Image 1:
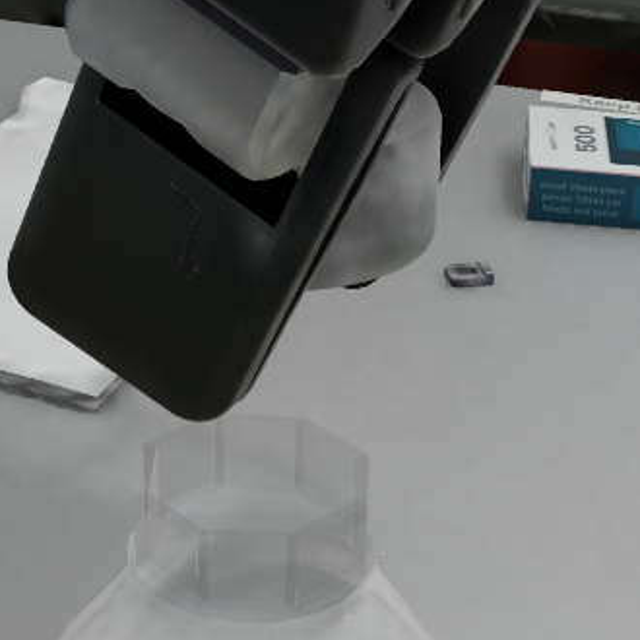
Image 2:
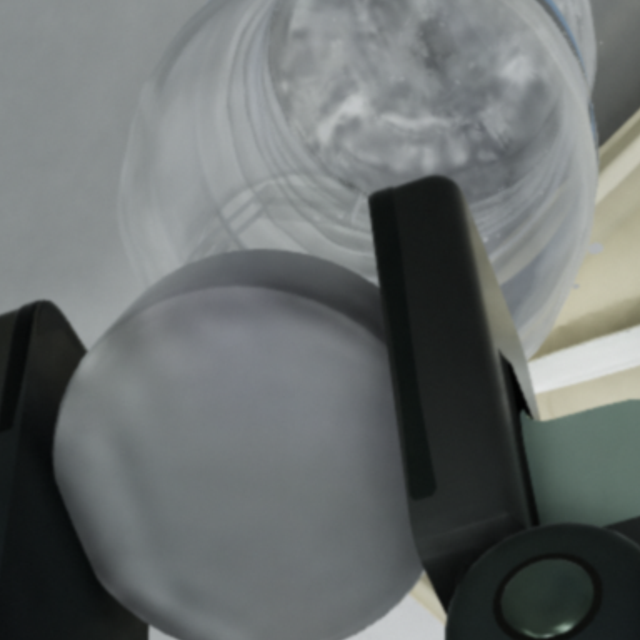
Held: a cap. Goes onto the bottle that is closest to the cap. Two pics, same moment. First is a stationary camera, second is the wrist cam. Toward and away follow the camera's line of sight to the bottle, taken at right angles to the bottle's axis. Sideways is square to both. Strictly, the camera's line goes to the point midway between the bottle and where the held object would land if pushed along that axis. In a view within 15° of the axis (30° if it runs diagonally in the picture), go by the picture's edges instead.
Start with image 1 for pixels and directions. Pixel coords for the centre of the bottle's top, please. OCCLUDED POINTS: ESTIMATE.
[253, 474]

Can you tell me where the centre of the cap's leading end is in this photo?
[271, 231]

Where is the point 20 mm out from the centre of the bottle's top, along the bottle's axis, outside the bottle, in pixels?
[254, 286]

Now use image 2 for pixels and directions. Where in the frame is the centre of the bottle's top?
[297, 322]

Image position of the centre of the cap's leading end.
[271, 426]

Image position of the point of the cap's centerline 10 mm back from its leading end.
[252, 472]

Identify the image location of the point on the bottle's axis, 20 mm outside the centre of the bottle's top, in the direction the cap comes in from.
[260, 399]

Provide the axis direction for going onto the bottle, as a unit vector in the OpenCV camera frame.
[0.11, -0.38, 0.92]

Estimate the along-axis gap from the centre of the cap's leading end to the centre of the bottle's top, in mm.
25

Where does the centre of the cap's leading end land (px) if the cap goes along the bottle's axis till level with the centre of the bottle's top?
[315, 326]

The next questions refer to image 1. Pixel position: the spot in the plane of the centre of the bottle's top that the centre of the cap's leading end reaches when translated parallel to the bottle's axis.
[269, 468]

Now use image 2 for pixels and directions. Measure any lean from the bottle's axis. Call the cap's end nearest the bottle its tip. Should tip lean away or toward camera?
toward

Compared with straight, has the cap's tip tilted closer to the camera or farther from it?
Farther from the camera.

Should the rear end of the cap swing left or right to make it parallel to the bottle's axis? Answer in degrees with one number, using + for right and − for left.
0.0

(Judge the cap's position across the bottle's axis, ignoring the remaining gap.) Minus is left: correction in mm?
-2 mm

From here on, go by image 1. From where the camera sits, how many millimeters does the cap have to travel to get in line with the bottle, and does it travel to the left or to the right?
2 mm, to the left

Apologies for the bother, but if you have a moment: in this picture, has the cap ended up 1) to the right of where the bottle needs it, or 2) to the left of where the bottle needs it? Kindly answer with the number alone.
1
